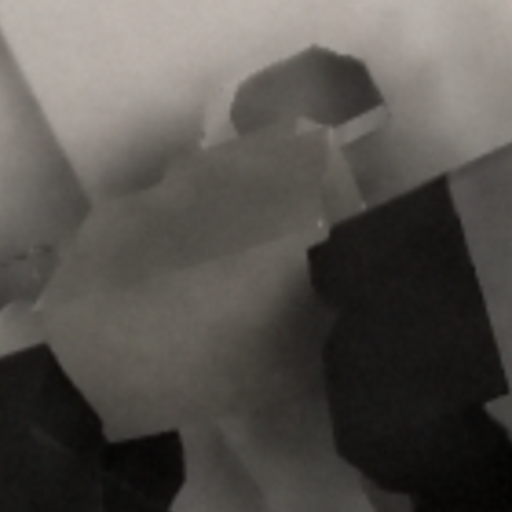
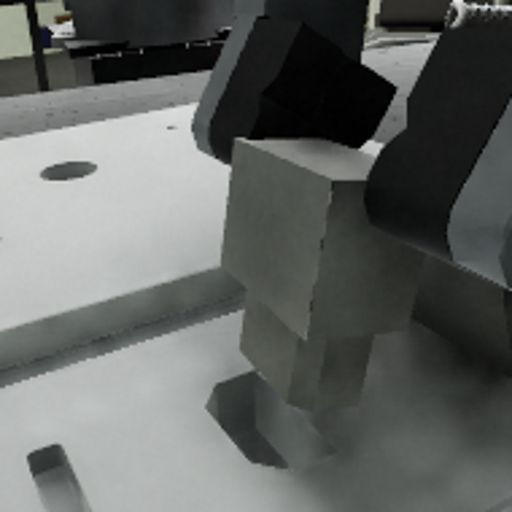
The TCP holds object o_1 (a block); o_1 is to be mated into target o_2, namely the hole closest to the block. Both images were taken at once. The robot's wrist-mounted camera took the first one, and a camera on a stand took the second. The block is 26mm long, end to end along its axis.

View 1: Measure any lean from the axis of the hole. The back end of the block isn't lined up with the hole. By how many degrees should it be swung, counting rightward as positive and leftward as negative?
-7°
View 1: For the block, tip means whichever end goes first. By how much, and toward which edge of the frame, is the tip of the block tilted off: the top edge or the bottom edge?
8° toward the top edge
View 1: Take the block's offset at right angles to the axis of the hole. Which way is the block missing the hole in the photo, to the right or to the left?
It's missing it to the left.
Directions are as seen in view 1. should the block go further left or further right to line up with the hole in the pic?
further right
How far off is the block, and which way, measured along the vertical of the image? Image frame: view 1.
3.7 mm toward the bottom
